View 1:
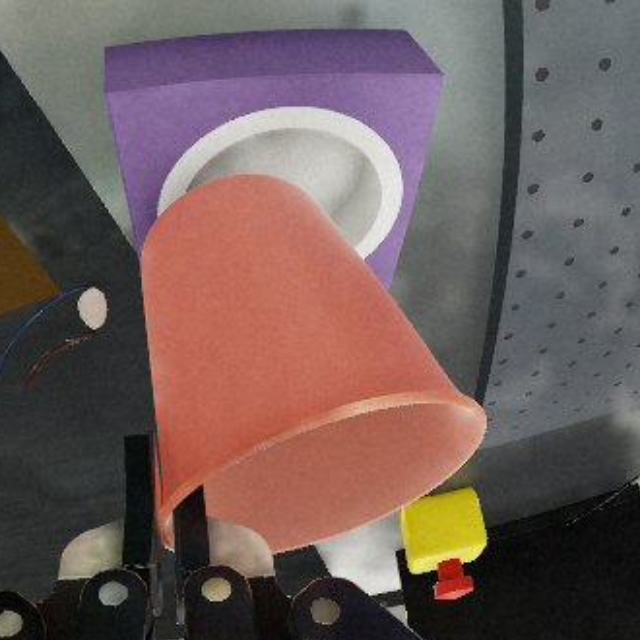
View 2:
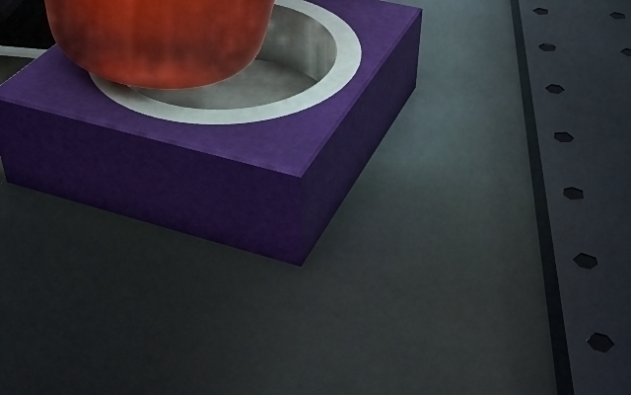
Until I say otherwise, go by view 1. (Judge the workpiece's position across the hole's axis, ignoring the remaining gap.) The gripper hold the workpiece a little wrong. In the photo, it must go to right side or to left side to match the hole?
Right side
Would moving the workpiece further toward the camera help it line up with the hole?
Yes
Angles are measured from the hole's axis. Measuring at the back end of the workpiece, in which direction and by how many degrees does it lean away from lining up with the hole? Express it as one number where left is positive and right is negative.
-8°
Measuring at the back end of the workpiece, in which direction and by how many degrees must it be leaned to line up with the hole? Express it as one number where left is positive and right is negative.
+8°
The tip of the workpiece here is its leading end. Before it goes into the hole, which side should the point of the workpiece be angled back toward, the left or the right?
It should be angled back toward the right.
